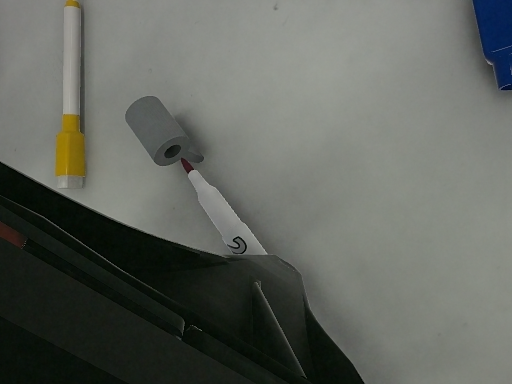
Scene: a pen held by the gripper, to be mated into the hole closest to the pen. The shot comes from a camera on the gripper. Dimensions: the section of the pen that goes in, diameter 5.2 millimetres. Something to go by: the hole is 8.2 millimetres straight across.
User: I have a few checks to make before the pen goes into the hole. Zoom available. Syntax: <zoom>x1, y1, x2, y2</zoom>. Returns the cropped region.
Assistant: <zoom>130, 100, 240, 210</zoom>
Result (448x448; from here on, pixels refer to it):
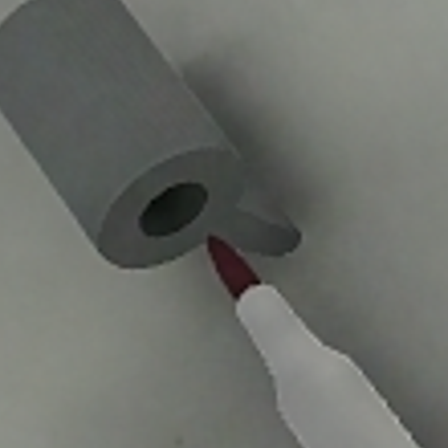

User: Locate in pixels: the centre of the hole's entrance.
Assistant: [173, 210]

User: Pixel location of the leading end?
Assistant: [207, 234]

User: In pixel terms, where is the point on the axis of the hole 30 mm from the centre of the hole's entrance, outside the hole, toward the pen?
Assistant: [324, 417]

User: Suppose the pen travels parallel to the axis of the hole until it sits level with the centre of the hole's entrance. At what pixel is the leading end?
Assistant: [168, 180]

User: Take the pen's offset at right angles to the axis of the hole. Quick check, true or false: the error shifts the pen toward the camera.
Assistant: True

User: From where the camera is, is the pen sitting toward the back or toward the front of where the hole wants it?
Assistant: front
